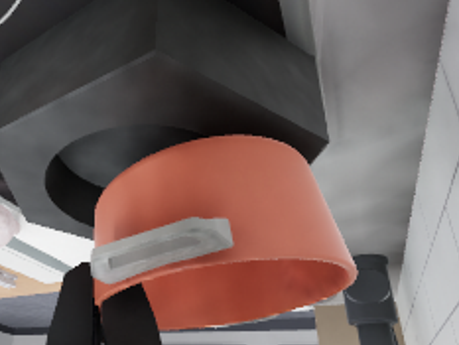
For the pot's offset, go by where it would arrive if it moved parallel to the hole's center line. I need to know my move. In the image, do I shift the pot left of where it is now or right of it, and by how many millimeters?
Left of it, 21.4 mm
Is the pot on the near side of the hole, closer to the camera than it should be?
Yes
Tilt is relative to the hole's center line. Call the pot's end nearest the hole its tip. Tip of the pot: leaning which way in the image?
Left
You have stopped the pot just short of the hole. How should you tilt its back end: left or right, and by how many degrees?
Left, 9°
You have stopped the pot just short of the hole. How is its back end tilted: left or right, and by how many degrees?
Right, 9°
